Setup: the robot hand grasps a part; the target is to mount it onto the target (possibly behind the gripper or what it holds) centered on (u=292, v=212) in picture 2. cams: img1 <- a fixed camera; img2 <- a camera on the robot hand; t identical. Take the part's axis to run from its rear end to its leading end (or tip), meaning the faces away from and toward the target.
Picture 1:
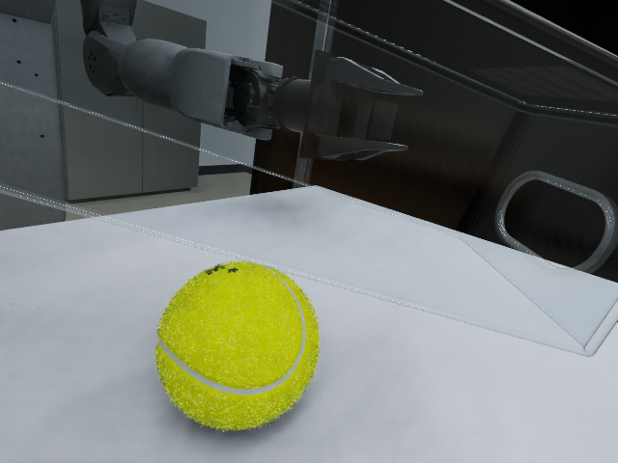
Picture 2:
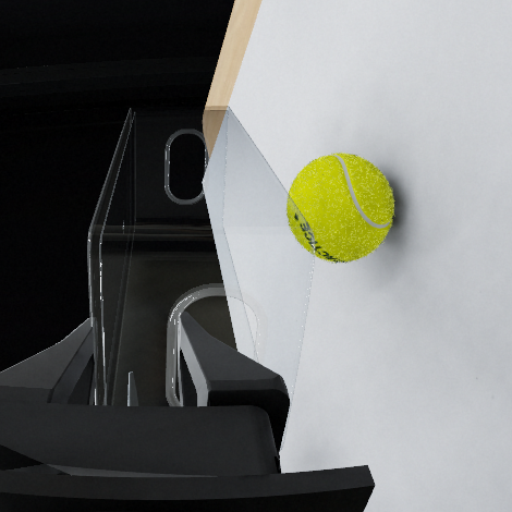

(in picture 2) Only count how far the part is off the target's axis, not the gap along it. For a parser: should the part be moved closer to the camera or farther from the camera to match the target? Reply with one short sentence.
It should be moved farther from the camera.
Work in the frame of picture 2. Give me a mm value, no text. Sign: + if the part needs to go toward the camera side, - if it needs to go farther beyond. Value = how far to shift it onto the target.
-8
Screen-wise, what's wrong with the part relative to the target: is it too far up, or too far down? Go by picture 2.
It's too far down on the screen.
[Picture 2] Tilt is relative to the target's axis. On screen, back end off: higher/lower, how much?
Higher, 7°
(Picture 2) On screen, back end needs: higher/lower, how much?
Lower, 7°
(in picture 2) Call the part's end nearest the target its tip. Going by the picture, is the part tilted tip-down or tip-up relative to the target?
tip-down
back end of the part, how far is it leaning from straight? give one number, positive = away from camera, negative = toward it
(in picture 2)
+9°
